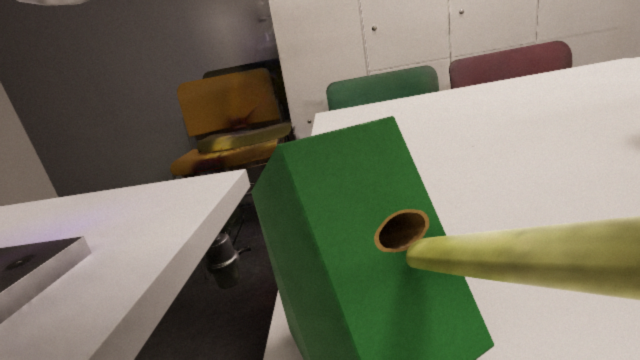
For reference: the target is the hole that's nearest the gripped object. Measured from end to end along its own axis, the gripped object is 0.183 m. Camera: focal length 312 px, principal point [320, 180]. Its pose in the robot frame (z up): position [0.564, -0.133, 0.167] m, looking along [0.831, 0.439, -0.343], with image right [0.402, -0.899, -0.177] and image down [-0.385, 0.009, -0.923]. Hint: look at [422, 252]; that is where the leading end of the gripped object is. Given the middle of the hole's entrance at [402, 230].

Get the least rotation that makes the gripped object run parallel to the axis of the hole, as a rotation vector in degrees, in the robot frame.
[6, 4, 12]
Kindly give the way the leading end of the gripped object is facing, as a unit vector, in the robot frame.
[0.68, 0.51, -0.52]
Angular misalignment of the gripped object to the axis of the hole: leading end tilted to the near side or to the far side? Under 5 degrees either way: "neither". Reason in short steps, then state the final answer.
Leading end at [422, 252]
30 mm back along its center line: [495, 252]
If it were straight, that would be at [529, 241]
The difference has a component of 30.9 px to the near side
At about 4.2 px/mm, that's 30.9 / 4.2 = 7.4 mm
Its back end leans asin(7.4 / 30) = 14° that way, so its leading end points to the far side
Final answer: Far side
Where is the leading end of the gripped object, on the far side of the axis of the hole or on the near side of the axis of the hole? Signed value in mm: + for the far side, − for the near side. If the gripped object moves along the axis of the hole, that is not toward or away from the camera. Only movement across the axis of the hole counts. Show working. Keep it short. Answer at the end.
Leading end at [422, 252], hole at [402, 230]
Gap along the axis ≈ 2.9 mm
Pushed straight in, it lands at [415, 252]
Its miss has a component of 7.6 px to the far side
Scale that way ≈ 3.09 px/mm
Offset = 7.6 / 3.09 = 2.5 mm
Final answer: 2.5
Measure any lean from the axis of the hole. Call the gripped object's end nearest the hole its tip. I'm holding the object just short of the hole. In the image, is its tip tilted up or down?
Up
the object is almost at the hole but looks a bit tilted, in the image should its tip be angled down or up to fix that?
its tip should be angled down.
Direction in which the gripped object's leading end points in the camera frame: [-0.10, 0.22, 0.97]
